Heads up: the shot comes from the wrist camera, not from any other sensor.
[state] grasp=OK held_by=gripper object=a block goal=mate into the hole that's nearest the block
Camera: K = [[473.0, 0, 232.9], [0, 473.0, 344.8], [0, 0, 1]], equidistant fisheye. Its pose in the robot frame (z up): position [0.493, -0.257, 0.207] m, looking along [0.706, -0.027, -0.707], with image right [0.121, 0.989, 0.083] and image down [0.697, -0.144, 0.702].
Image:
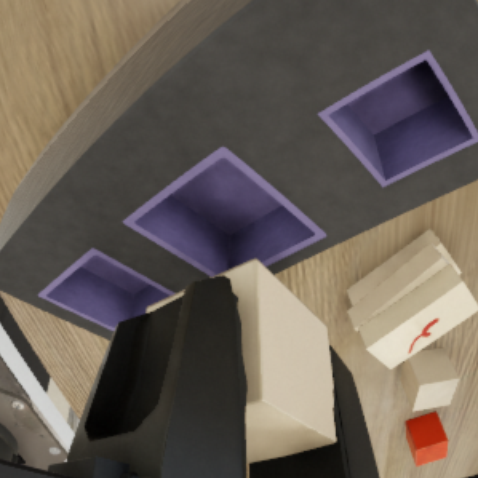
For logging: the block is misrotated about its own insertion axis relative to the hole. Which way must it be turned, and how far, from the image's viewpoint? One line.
counterclockwise 8 degrees
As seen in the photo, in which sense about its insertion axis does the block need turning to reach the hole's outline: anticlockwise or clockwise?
anticlockwise
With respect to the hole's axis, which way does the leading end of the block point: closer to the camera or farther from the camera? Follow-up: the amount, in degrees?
farther, 2°
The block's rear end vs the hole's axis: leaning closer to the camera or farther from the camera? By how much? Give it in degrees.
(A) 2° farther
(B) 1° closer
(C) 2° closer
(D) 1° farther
C
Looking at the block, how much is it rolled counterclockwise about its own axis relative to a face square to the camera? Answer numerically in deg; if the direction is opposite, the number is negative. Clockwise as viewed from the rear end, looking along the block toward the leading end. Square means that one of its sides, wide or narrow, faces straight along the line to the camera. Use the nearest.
+35
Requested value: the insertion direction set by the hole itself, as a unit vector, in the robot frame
[-0.29, 0.16, -0.95]
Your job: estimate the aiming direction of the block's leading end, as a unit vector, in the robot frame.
[-0.27, 0.11, -0.96]
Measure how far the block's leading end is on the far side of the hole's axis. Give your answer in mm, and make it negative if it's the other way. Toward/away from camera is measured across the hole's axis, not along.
-0.4
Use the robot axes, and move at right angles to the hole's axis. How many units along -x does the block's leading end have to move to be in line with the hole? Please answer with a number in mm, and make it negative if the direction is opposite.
+0.4
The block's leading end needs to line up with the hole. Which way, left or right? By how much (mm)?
left, 4.6 mm
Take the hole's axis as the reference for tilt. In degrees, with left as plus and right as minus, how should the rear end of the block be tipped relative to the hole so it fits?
+3°
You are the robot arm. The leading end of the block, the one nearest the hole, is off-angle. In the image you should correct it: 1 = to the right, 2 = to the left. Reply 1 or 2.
1
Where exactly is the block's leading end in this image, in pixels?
[239, 314]
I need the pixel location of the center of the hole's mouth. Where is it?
[224, 227]
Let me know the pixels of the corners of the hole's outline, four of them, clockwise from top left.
[133, 222], [222, 155], [316, 234], [226, 280]
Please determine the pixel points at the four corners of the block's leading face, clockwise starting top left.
[145, 305], [255, 254], [327, 323], [228, 357]
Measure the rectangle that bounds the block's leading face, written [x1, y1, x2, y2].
[145, 254, 327, 357]
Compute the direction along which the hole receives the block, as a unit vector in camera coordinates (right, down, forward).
[0.04, -0.89, 0.46]
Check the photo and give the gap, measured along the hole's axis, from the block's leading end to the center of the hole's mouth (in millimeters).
25.9 mm
